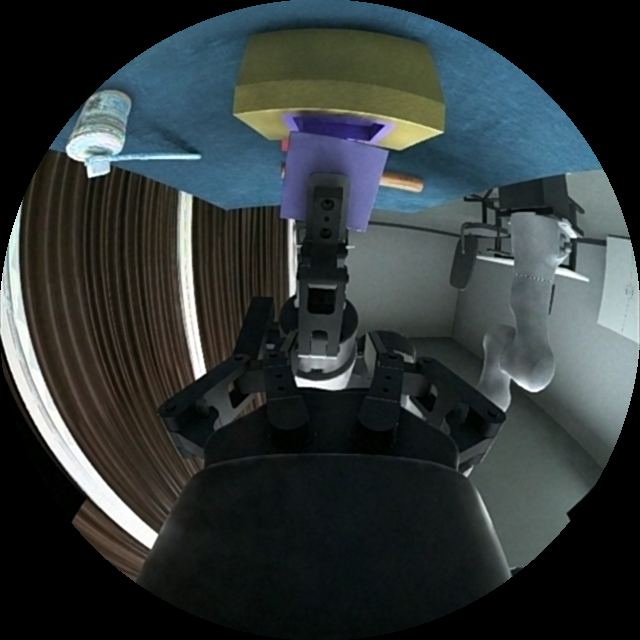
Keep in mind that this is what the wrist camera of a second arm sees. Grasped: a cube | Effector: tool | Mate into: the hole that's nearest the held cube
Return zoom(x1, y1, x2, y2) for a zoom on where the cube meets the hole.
zoom(190, 0, 440, 250)
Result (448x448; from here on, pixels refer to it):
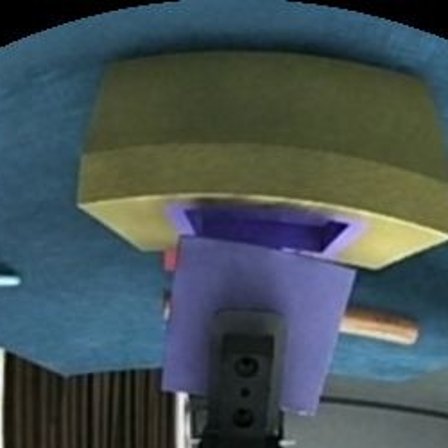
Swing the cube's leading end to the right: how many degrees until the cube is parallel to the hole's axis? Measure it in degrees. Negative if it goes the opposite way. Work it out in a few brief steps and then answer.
Leading end at (265, 248)
20 mm back along its center line: (254, 301)
If it were straight, that would be at (261, 302)
The difference has a component of 7.4 px to the left
At about 2.97 px/mm, that's 7.4 / 2.97 = 2.5 mm
Its rear end leans asin(2.5 / 20) = 7° that way, so its leading end points to the right
Final answer: -7
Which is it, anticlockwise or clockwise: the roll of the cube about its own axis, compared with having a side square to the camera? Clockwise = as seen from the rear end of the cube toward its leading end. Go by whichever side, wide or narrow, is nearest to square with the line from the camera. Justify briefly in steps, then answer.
Across its leading end, its midline runs from (190, 237) to (338, 266)
Square to the camera, that would run from (190, 237) to (339, 266)
So it's rolled about 2° clockwise
Final answer: Clockwise
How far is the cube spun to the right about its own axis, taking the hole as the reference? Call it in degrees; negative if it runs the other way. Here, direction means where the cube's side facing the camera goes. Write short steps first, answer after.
Across its leading end, its midline runs from (190, 237) to (338, 266)
Matched to the hole, that would run from (190, 237) to (339, 266)
So it's rolled about 2° to the right
Final answer: +2
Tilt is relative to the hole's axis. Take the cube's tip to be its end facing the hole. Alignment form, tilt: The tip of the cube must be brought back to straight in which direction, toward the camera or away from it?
The tip must be brought back 12° away from the camera.
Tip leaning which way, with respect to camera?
Toward the camera.
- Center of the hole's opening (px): (264, 232)
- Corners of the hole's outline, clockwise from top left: (183, 210), (350, 224), (321, 253), (200, 243)
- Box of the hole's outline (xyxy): [183, 210, 350, 253]
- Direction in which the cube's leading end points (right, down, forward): [0.17, -0.68, -0.71]
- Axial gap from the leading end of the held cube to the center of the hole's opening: 10.0 mm
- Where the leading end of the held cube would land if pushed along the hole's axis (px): (267, 222)
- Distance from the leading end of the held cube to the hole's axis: 13.6 mm
